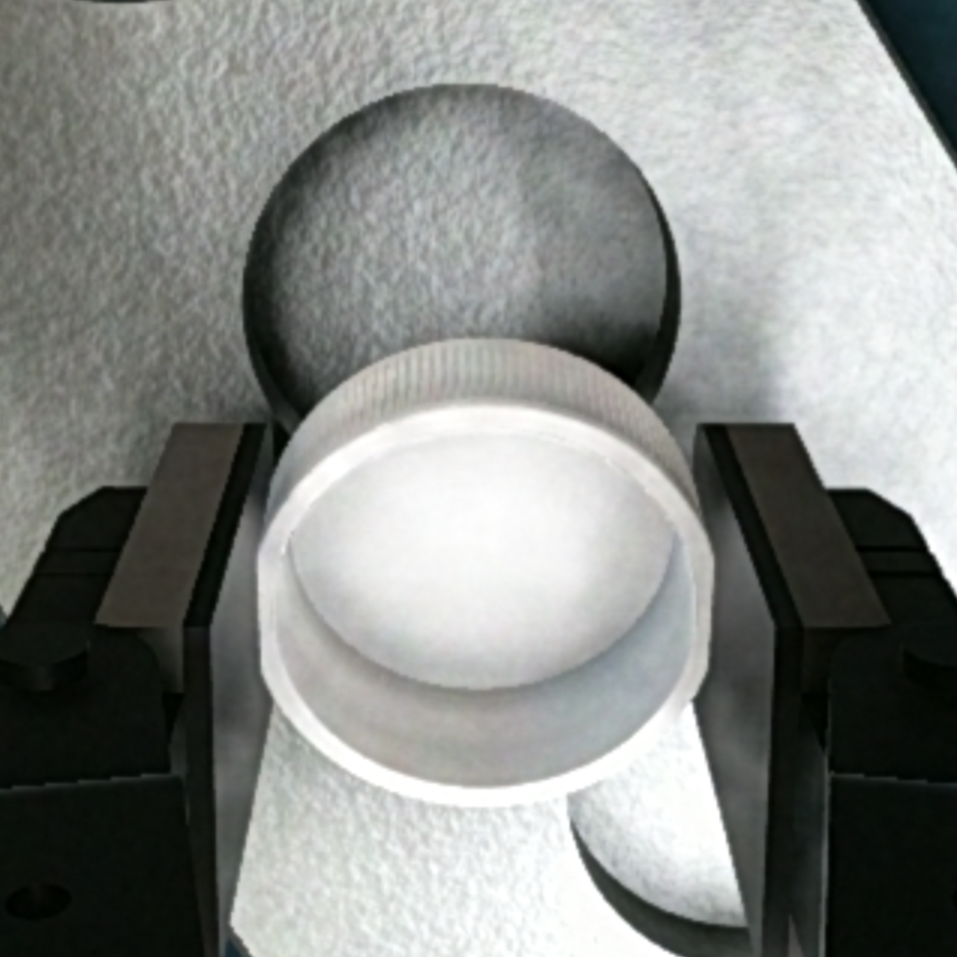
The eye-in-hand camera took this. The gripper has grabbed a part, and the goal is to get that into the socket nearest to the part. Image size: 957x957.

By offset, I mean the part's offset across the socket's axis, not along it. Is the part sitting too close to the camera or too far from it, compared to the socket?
Too far

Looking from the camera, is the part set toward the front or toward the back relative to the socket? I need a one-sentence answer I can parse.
It is set toward the back.

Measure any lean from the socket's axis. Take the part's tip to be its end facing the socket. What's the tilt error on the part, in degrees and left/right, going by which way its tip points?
6° right

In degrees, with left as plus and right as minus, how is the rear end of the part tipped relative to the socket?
+6°

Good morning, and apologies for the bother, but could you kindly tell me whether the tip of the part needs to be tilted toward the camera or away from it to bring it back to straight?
Away

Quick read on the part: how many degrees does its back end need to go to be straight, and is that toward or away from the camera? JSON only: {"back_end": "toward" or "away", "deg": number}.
{"back_end": "toward", "deg": 12}
